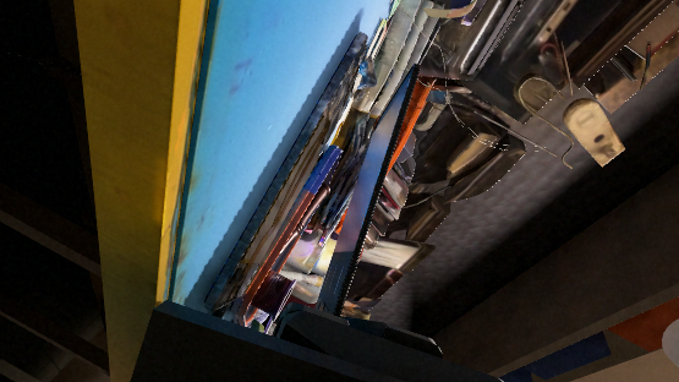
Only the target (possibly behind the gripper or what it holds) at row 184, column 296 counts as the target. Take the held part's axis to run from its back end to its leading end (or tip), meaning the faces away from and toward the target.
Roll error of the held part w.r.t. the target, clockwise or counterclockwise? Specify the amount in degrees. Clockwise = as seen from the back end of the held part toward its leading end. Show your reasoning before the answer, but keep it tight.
Across its leading end, its midline runs from [307, 349] to [392, 94]
Matched to the target, that would run from [307, 350] to [392, 94]
So it's rolled about 0°
Answer: 0°
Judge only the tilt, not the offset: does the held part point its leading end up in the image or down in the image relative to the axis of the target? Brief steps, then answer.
Leading end at [352, 215]
10 mm back along its center line: [368, 220]
If it were straight, that would be at [367, 223]
The difference has a component of 2.5 px up in the image
At about 1.68 px/mm, that's 2.5 / 1.68 = 1.5 mm
Its back end leans asin(1.5 / 10) = 9° that way, so its leading end points down in the image
Answer: Down
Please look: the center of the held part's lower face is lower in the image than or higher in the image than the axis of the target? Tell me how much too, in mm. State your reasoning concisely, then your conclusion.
Leading end at [352, 215], target at [296, 184]
Gap along the axis ≈ 38.4 mm
Pushed straight on, it lands at [296, 185]
Its miss has a component of 0.6 px down in the image
Scale that way ≈ 1.66 px/mm
Offset = 0.6 / 1.66 = 0.4 mm
Answer: Lower, 0.4 mm
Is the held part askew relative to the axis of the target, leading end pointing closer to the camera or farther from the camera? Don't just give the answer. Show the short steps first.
If it were straight, the held part would be seen about 94° from end-on
It's seen about 98° from end-on
Its back end leans 98 - 94 = 4° farther from the camera, so its leading end points closer to the camera
Answer: Closer
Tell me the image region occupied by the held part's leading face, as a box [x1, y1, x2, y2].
[305, 56, 416, 375]
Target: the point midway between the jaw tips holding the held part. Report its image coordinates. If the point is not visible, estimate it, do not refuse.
[322, 328]
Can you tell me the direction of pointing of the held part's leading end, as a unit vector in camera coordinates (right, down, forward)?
[-0.94, -0.33, -0.03]
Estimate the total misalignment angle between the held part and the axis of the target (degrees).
10°
